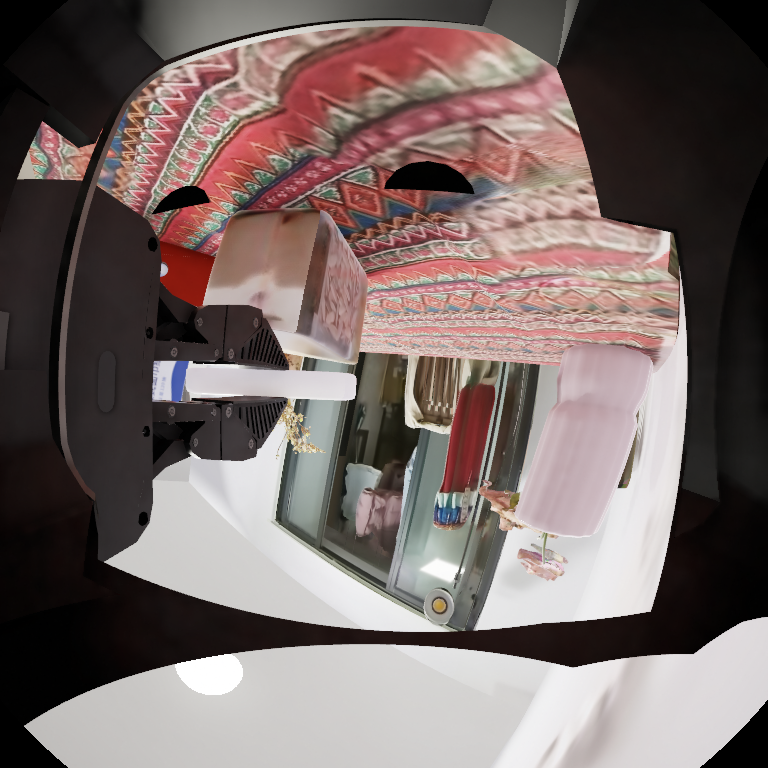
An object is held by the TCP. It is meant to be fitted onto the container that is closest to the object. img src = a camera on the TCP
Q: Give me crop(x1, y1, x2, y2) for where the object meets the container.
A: crop(60, 170, 400, 510)
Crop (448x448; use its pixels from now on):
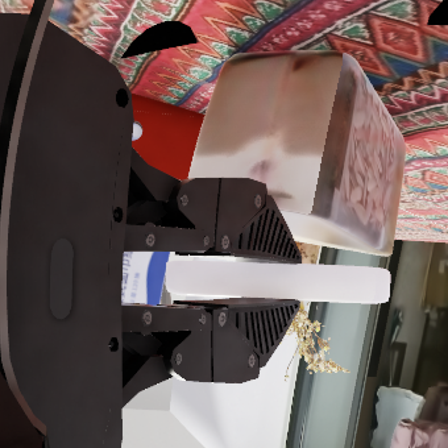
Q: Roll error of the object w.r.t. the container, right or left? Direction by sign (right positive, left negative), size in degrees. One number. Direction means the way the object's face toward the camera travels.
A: 17.3
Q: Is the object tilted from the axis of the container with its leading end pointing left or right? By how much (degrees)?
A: left, 9.8°
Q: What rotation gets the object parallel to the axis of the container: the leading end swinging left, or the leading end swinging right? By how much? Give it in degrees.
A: right, 9.8°
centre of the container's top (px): (298, 230)
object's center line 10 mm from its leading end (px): (285, 284)
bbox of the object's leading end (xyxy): [173, 258, 360, 275]
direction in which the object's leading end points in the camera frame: [0.03, -1.00, 0.03]
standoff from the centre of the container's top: 29.2 mm
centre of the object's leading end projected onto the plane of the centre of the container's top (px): (295, 225)
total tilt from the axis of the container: 9.8°
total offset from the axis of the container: 23.4 mm
